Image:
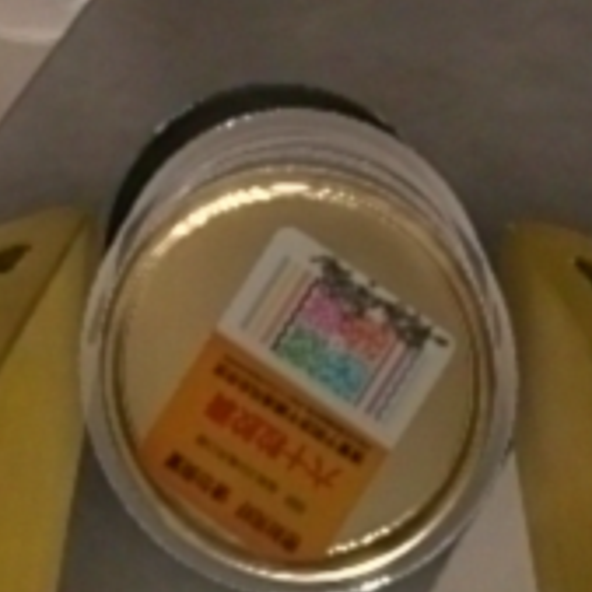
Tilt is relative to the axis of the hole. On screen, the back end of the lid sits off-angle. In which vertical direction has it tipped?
Down

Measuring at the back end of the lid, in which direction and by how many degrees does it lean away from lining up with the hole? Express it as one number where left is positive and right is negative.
+2°

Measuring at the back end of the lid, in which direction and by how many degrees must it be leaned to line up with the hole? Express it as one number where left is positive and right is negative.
-2°

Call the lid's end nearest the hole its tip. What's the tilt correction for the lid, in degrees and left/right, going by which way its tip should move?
2° left

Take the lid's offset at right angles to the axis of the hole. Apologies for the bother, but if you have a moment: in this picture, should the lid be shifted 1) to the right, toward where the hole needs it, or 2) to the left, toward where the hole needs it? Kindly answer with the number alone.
2
